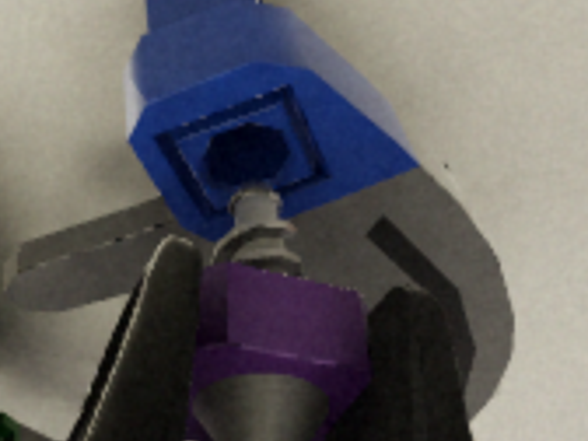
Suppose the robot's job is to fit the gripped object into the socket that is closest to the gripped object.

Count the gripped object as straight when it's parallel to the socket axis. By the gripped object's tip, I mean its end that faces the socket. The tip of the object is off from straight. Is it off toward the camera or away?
away
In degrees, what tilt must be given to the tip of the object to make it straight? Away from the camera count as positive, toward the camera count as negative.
-3°
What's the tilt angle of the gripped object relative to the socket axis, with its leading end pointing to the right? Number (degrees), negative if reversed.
+9
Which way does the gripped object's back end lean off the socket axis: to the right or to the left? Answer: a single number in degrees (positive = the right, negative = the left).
-9
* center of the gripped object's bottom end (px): [255, 192]
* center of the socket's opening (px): [247, 160]
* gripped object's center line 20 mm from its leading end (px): [257, 307]
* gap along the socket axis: 6.8 mm
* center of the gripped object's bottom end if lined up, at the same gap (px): [255, 193]
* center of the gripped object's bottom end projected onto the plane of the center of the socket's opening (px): [246, 159]
